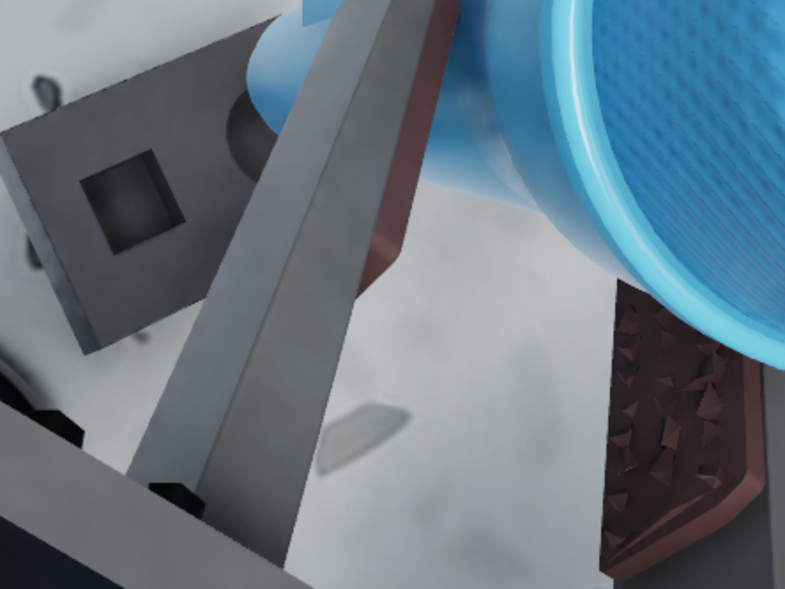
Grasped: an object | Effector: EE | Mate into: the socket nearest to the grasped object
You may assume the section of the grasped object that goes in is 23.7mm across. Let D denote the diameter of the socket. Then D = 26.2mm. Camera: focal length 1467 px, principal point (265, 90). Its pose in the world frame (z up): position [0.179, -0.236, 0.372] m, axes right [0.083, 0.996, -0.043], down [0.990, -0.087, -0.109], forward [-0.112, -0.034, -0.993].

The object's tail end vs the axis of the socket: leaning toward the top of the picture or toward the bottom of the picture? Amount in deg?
13° down

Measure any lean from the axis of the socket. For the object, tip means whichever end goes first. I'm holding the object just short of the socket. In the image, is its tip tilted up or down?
Up

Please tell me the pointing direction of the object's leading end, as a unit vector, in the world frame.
[-0.11, -0.22, -0.97]

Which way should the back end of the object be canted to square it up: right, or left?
It should be canted right.

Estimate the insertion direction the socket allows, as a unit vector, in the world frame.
[0.11, -0.35, -0.93]

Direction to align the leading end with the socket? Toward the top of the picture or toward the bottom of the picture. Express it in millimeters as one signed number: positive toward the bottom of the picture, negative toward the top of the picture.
3.1

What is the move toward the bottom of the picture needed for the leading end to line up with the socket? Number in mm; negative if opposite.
3.1

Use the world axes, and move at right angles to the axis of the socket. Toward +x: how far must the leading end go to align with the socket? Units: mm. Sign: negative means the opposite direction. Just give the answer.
4.1

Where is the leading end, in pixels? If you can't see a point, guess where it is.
(298, 78)

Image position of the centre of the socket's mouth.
(279, 134)

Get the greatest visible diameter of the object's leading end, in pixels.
109

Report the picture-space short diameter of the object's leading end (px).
106

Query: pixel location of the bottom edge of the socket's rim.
(279, 189)

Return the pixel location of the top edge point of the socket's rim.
(279, 80)

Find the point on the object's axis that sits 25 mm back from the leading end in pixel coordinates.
(326, 75)

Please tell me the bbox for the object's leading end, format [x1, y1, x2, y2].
[245, 24, 351, 132]

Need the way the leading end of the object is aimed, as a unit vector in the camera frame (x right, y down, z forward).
[-0.19, 0.01, 0.98]

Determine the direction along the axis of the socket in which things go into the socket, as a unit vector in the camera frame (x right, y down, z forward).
[-0.30, 0.24, 0.92]

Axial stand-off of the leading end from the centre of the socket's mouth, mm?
39.3 mm

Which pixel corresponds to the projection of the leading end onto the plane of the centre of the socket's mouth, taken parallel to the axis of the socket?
(244, 119)
